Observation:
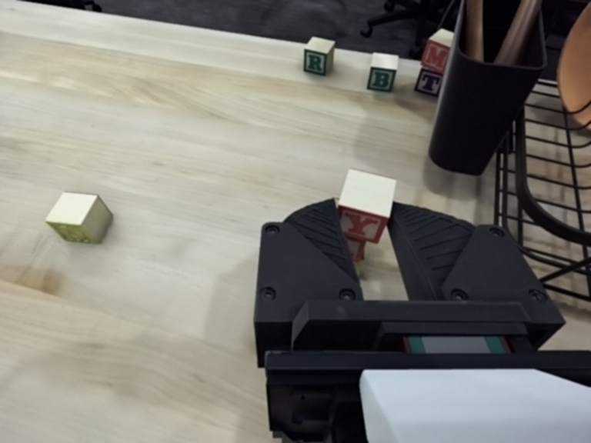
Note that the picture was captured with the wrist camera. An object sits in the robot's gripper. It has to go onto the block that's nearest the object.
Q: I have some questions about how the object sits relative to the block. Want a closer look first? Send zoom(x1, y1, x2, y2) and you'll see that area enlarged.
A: zoom(310, 170, 430, 290)
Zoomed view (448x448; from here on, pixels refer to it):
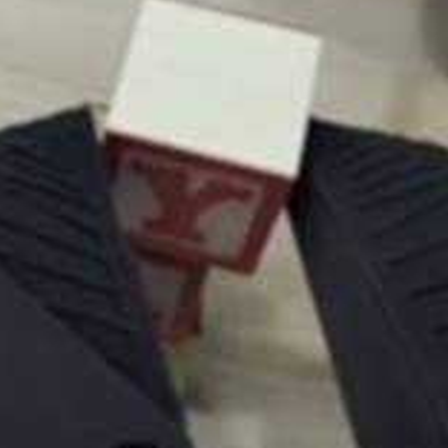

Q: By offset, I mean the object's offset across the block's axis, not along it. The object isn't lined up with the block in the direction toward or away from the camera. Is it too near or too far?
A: Too near

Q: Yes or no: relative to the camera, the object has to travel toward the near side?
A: No

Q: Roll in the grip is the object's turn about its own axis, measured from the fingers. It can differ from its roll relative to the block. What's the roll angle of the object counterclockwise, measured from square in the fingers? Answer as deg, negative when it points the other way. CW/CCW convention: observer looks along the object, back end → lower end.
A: -17.9

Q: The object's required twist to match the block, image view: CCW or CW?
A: CCW

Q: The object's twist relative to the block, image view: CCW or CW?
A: CW

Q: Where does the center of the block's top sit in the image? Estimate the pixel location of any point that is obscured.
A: [141, 179]

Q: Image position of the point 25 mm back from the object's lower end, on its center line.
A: [212, 96]

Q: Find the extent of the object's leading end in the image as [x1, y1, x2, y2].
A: [82, 100, 280, 278]

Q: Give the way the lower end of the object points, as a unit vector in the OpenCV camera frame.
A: [-0.02, 0.56, 0.83]

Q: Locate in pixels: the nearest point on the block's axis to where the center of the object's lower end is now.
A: [144, 166]

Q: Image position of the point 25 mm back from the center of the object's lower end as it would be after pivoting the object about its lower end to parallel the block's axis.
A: [209, 94]

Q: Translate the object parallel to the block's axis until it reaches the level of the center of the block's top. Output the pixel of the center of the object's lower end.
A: [180, 198]
